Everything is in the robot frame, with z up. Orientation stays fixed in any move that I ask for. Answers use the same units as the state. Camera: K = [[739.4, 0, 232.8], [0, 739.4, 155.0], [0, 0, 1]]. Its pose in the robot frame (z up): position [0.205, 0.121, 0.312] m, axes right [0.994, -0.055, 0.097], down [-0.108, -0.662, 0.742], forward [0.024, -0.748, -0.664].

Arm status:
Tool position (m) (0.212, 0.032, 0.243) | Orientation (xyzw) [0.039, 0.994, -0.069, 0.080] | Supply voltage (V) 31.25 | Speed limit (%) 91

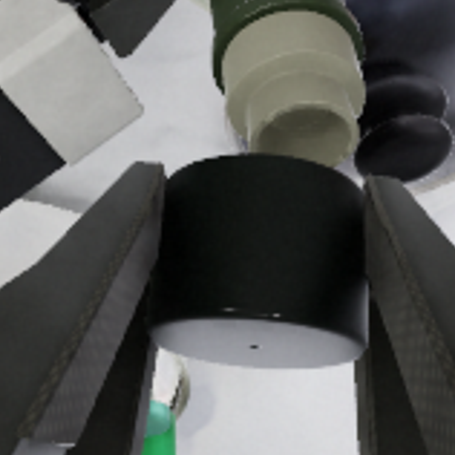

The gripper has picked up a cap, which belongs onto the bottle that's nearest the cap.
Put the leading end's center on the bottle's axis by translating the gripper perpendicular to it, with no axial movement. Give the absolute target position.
(0.221, 0.026, 0.243)
